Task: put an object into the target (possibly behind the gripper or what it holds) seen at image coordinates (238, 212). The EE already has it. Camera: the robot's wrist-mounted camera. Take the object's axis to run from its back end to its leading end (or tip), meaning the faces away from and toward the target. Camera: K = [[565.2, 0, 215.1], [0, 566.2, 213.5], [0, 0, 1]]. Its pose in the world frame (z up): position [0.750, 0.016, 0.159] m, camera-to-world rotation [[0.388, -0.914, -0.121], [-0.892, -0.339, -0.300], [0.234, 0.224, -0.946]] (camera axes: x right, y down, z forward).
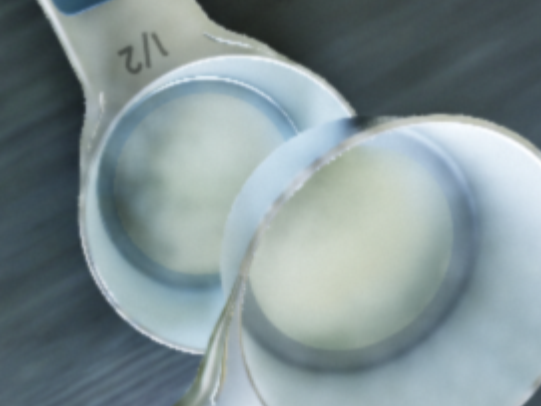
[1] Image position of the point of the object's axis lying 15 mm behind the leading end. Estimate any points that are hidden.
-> (386, 280)
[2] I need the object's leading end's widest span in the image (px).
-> 271 px
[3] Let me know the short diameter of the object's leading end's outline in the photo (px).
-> 238 px
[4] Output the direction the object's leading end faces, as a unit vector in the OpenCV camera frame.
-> [-0.17, -0.27, 0.95]
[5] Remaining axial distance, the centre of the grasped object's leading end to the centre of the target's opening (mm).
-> 25.9 mm
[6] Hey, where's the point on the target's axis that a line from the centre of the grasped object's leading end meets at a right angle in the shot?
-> (275, 242)
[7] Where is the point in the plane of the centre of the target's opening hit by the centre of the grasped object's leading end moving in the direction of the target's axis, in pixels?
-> (302, 220)
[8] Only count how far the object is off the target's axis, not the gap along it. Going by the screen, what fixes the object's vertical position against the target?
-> Bring it higher
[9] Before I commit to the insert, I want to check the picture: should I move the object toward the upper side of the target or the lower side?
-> Move it toward the upper side in the picture.
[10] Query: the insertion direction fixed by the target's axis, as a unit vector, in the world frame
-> [0.00, 0.00, -1.00]
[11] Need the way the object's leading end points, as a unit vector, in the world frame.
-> [0.06, -0.04, -1.00]
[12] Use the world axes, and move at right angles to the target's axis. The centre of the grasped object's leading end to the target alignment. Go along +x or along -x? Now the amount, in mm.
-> -x, 3.7 mm
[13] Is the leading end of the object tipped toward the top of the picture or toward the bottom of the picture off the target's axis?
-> up
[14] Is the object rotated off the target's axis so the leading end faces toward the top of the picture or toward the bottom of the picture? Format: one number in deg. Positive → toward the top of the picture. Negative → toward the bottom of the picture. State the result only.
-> +2
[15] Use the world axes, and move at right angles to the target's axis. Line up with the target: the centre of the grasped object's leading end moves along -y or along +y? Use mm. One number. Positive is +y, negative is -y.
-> +15.8
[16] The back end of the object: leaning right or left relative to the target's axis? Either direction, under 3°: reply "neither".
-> left
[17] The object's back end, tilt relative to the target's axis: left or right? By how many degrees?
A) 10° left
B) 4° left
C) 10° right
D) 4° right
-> B
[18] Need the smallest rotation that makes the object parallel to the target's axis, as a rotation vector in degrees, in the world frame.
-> [3, 4, 0]
